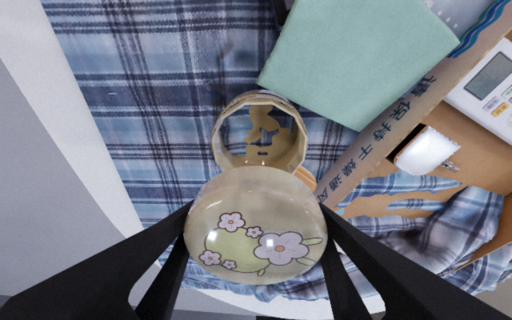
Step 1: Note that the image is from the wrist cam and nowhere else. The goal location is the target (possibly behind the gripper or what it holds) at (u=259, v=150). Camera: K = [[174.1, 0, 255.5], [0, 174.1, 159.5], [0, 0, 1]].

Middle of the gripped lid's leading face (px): [255, 219]
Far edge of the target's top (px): [258, 187]
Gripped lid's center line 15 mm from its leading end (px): [255, 241]
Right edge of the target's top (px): [306, 150]
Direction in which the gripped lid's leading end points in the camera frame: [0.02, -0.47, 0.88]
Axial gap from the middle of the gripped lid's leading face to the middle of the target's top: 39.6 mm
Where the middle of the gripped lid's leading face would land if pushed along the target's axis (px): [256, 180]
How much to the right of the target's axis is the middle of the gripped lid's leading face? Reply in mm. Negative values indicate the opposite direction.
-1.5
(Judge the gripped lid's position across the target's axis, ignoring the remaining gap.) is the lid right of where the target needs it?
no
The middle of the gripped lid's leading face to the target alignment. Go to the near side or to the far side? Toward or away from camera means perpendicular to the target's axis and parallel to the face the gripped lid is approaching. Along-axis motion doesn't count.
Near side
